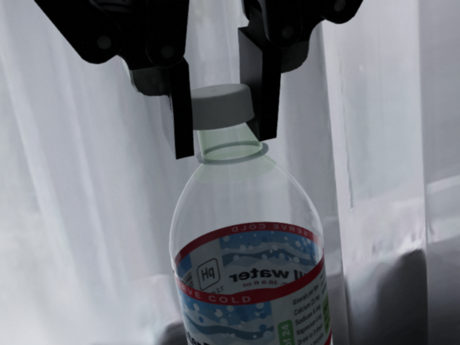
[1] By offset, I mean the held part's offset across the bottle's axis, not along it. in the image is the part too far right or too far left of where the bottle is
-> too far left
